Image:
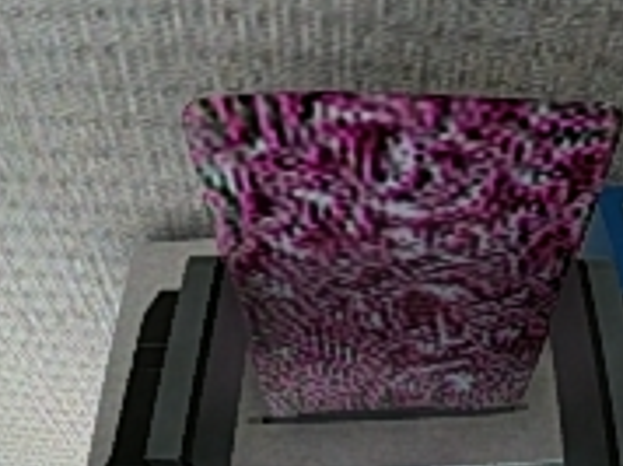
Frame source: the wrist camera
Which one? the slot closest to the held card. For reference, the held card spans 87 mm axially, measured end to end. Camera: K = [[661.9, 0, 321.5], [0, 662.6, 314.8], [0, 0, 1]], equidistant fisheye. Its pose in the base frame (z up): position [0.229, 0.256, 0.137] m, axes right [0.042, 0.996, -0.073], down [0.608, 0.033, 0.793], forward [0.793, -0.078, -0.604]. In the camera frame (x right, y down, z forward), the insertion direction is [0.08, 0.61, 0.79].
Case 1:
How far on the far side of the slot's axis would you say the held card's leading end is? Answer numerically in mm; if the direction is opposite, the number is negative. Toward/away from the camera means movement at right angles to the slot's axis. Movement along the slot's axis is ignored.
-0.1

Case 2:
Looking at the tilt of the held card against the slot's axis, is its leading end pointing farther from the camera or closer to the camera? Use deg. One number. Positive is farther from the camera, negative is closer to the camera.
4

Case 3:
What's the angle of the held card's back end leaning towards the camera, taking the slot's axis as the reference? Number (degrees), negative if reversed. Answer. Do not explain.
4

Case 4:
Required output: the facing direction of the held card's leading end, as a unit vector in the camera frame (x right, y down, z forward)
[0.08, 0.55, 0.83]

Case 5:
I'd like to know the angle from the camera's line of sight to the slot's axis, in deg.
29°

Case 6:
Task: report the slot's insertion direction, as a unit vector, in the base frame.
[1.00, 0.03, 0.00]

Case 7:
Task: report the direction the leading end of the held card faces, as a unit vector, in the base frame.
[1.00, 0.03, -0.07]

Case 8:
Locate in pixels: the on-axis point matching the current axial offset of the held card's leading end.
[389, 409]

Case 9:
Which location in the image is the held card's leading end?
[397, 409]

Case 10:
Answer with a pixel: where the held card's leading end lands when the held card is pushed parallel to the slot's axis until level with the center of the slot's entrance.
[396, 414]

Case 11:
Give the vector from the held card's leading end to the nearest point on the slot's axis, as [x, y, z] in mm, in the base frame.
[0.1, -1.8, -0.1]

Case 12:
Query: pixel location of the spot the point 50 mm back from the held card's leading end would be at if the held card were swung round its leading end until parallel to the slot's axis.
[401, 261]
